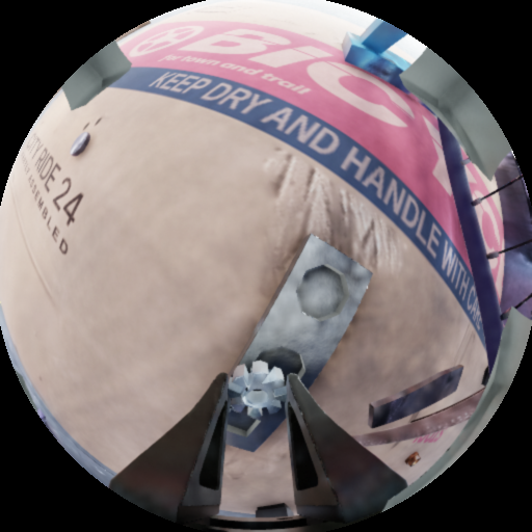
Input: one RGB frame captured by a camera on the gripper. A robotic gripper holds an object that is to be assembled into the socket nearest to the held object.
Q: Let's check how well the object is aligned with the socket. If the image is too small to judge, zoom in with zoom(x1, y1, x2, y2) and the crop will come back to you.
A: zoom(170, 280, 320, 430)
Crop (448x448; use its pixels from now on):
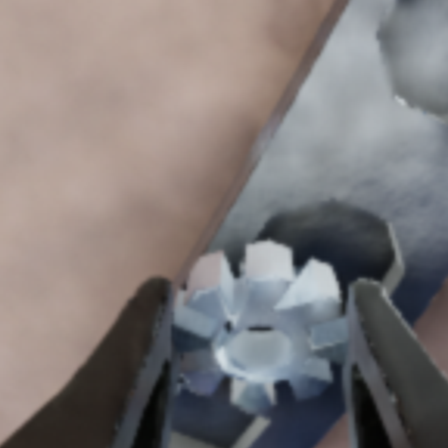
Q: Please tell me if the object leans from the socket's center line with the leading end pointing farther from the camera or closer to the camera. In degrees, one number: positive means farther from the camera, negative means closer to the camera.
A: -2.6
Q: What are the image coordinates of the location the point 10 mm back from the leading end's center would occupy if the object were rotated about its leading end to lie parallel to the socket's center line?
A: (261, 340)
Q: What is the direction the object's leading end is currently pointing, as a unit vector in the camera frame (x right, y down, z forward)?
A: [-0.05, 0.00, 1.00]
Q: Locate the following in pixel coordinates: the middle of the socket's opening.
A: (323, 272)
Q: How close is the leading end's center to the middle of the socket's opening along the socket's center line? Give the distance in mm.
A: 9.5 mm
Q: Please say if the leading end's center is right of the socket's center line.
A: No
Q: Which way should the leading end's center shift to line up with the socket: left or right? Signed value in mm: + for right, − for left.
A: 13.3
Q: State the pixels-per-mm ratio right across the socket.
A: 5.0
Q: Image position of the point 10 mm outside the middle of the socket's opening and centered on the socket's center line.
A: (330, 297)
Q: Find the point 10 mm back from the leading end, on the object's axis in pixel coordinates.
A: (260, 342)
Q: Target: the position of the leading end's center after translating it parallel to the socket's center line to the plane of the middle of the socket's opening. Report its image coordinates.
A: (259, 286)
